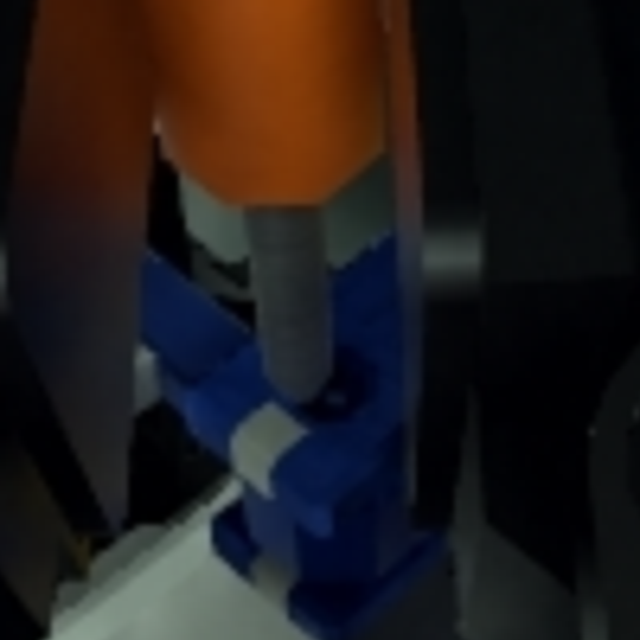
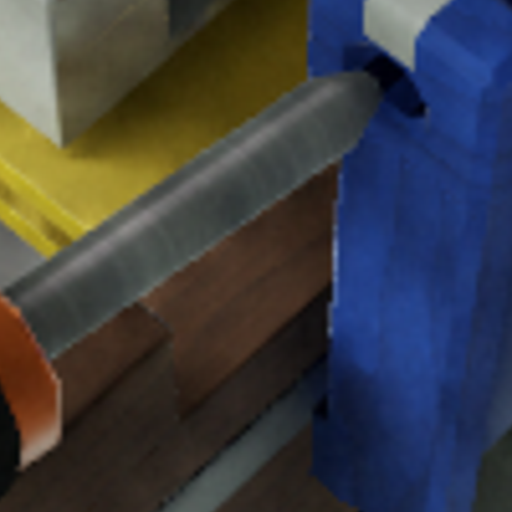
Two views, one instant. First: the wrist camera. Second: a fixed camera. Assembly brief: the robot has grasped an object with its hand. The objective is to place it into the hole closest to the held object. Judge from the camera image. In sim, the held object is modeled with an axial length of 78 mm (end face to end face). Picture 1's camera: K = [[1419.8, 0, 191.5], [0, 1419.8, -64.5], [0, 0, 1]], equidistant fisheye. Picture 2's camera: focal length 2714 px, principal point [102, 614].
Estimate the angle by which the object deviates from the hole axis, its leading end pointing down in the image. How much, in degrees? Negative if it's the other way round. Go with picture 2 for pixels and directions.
6
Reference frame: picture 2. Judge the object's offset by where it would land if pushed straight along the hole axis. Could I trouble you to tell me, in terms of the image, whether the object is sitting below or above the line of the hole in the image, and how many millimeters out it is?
Above, 1 mm
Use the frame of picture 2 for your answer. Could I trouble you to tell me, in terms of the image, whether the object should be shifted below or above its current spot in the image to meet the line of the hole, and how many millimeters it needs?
Below, 1 mm
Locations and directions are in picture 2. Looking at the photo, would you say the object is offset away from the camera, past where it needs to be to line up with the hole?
No
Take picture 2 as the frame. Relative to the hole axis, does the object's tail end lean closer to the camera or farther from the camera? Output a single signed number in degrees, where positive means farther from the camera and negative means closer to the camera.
-2
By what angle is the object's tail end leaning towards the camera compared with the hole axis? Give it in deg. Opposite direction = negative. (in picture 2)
2
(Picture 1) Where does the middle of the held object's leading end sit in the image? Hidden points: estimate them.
[300, 388]
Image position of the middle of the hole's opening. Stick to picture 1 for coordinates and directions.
[329, 384]
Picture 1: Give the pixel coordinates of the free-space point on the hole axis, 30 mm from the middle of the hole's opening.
[313, 144]
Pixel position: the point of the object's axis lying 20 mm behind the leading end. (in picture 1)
[288, 258]
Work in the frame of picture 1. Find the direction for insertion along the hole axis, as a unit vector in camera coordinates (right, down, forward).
[0.11, 0.82, 0.56]
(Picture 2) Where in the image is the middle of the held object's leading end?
[371, 85]
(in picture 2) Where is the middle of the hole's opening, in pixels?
[385, 90]
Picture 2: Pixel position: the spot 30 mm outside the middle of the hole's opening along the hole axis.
[104, 341]
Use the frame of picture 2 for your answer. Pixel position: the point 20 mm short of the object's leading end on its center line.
[166, 227]
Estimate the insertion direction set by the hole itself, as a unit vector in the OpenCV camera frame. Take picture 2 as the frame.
[0.71, -0.66, 0.25]
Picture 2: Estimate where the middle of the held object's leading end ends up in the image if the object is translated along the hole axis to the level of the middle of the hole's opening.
[390, 68]
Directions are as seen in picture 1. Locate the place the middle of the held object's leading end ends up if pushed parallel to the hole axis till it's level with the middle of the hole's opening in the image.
[301, 402]
